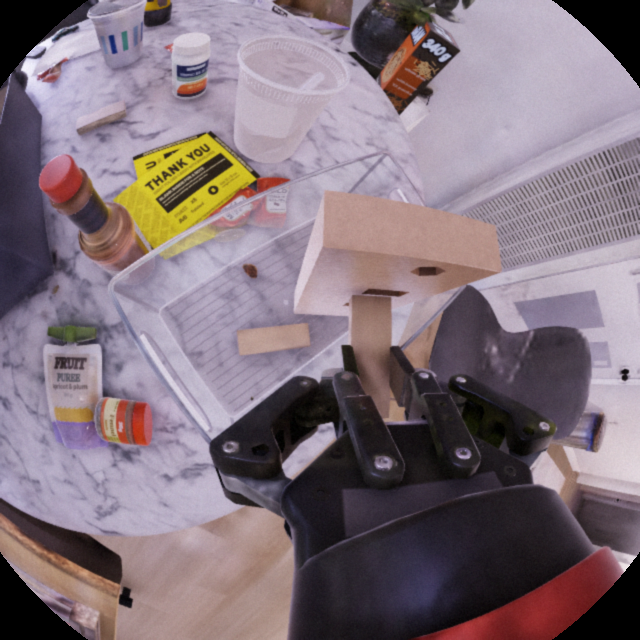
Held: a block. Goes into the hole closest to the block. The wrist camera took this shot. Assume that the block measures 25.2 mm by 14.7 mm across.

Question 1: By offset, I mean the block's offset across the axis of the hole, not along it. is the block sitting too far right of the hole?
no

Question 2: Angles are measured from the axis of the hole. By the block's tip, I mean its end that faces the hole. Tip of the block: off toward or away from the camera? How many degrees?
Away, 2°

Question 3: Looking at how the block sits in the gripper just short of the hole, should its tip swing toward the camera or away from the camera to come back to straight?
Its tip should swing 2° toward the camera.
